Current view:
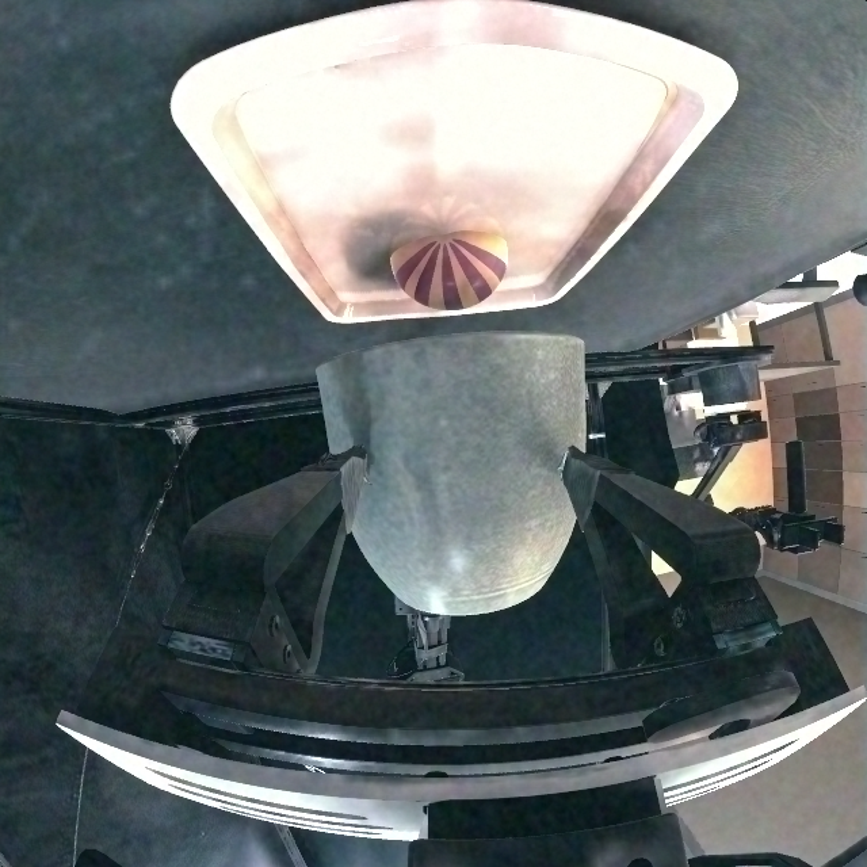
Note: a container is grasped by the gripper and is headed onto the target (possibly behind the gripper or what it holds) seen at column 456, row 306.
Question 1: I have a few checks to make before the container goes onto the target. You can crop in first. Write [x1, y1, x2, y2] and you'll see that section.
[250, 120, 690, 560]
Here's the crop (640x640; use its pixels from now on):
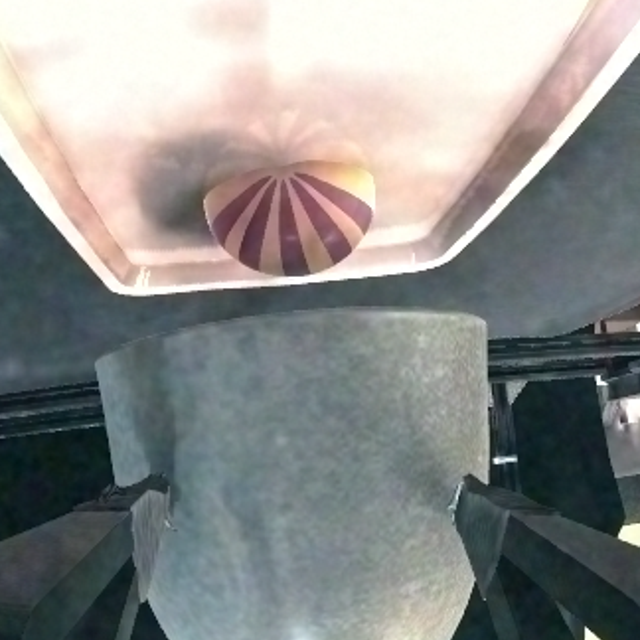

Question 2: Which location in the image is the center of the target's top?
(300, 271)

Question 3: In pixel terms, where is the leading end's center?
(292, 340)

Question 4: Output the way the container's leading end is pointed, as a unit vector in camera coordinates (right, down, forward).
[-0.09, -0.99, -0.06]

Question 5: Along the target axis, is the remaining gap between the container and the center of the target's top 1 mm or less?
No

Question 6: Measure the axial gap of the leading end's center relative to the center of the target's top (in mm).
21.8 mm

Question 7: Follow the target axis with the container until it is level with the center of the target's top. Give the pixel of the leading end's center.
(284, 276)

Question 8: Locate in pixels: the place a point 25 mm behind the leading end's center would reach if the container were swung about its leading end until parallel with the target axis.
(301, 417)

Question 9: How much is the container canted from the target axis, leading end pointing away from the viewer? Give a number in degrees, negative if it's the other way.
-5

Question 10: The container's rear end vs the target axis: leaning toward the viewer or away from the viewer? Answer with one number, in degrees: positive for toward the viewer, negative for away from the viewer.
-5

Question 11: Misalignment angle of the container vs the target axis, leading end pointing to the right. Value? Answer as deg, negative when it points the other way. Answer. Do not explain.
+1

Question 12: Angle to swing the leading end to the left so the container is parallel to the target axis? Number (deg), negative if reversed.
+1

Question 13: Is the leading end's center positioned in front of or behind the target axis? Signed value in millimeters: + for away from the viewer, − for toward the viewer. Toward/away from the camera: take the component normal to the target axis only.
+3.6
